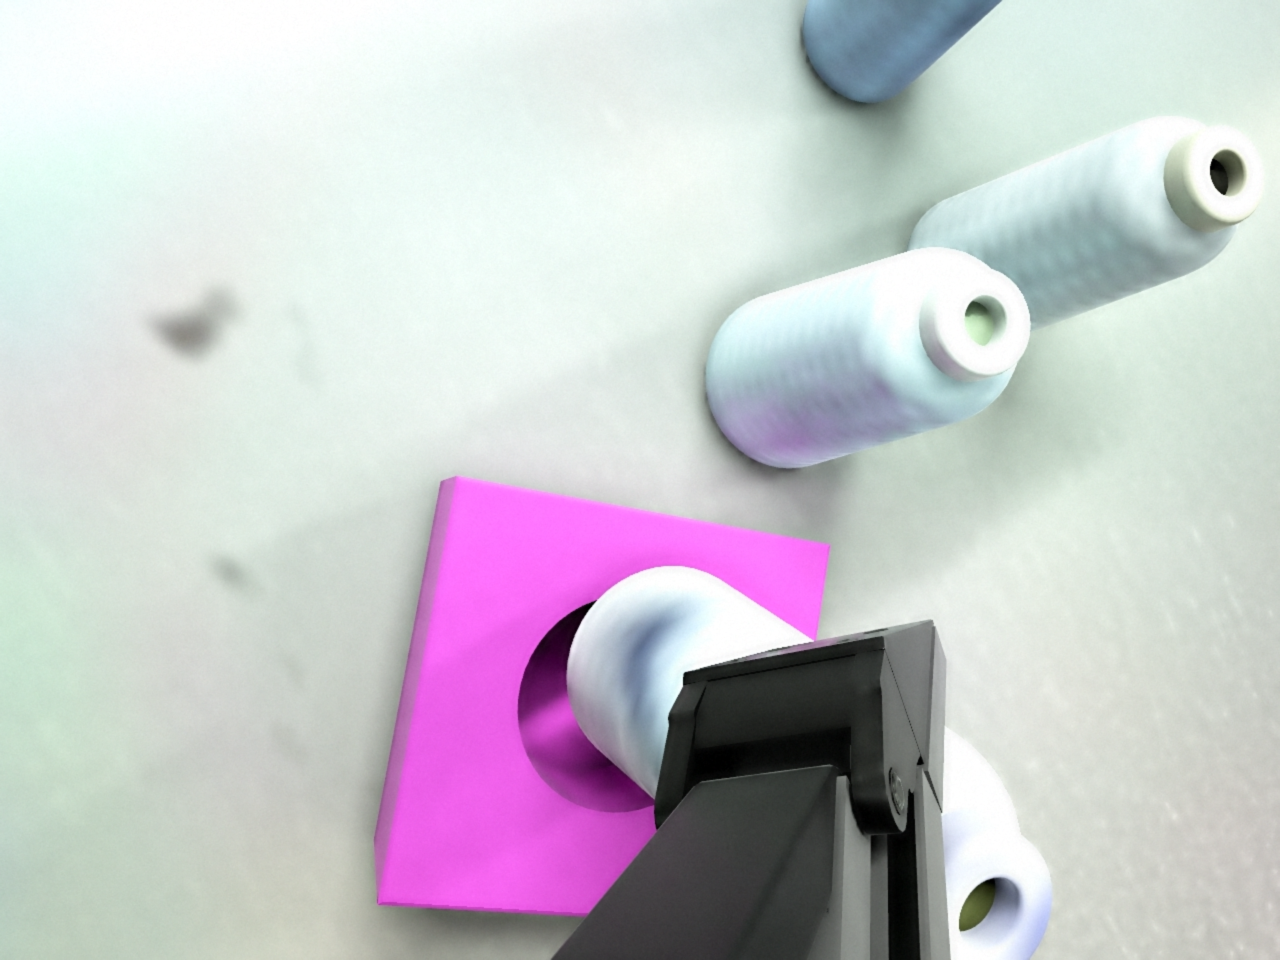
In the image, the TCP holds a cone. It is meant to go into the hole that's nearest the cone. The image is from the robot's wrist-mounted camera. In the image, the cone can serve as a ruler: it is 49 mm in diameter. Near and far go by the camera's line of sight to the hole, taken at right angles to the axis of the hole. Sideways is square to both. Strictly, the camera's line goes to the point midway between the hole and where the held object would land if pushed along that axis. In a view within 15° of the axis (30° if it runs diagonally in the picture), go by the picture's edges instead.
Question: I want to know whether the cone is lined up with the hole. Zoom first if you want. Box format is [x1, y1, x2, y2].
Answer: [320, 210, 1070, 960]
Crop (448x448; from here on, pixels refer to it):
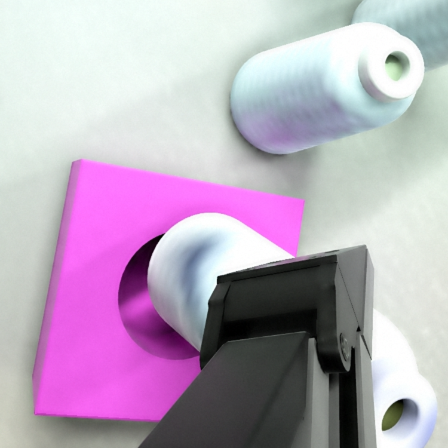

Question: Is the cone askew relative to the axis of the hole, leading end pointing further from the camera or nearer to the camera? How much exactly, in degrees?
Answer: Nearer, 7 degrees

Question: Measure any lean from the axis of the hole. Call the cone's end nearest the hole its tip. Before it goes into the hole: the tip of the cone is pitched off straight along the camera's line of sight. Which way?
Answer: Toward the lens

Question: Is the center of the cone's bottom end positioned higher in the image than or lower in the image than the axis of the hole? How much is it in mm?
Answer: Higher, 12.6 mm

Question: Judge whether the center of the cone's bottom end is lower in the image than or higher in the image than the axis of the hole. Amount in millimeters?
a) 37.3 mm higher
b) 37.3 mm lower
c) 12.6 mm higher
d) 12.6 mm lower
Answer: c

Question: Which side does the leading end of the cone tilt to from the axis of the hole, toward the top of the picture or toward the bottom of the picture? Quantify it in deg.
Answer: Up, 4 degrees

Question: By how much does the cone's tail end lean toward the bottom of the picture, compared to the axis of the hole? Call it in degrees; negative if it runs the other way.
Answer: 4
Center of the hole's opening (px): (181, 294)
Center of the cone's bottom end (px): (204, 271)
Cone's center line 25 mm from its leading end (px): (229, 290)
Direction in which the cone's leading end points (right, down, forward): [-0.34, -0.09, 0.94]
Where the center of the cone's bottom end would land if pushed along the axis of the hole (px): (197, 267)
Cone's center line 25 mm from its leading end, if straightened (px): (225, 282)
